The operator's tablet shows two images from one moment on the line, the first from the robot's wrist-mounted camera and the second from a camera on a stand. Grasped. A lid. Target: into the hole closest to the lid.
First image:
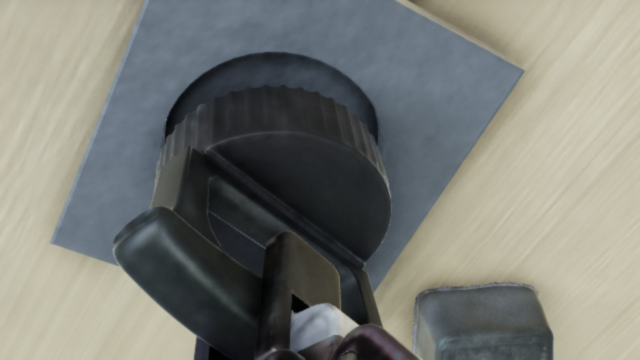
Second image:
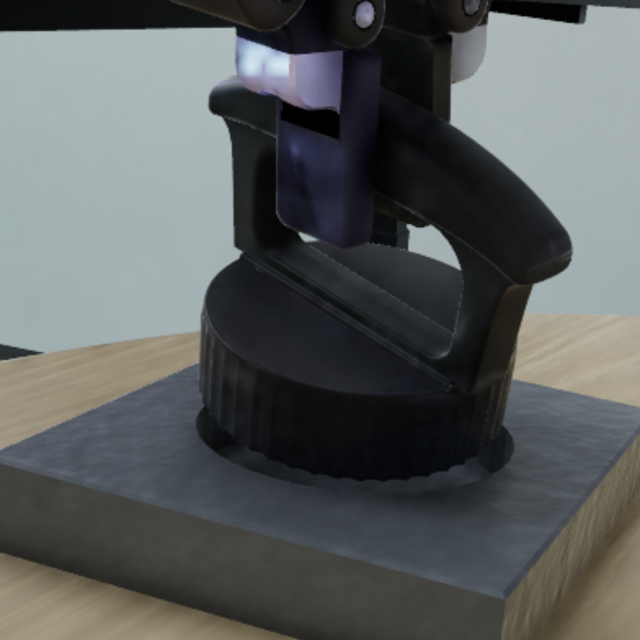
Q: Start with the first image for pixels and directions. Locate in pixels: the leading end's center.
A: (270, 177)
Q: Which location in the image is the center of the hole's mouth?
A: (274, 161)
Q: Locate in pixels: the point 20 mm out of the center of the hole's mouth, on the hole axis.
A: (276, 191)
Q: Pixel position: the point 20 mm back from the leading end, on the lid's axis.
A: (274, 223)
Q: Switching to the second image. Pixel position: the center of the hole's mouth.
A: (357, 429)
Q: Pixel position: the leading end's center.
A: (354, 392)
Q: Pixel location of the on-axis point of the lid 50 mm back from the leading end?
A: (376, 183)
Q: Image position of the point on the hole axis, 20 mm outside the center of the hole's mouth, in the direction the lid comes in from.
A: (364, 345)
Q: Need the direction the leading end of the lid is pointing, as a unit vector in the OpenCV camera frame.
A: [-0.16, 0.78, 0.61]
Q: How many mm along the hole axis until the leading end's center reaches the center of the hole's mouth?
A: 9 mm
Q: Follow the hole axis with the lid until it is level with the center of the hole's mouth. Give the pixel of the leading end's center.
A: (351, 430)
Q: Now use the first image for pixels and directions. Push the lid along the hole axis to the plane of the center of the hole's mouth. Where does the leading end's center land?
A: (270, 164)
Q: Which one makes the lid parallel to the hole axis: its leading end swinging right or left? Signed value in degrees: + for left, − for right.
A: -1
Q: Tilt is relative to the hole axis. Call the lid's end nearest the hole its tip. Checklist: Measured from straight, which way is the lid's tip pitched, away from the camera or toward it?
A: The tip is pitched 13° toward the camera.
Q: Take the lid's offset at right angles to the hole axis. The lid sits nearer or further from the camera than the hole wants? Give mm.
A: Further, 1 mm.
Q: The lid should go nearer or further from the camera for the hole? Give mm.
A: Nearer, 1 mm.
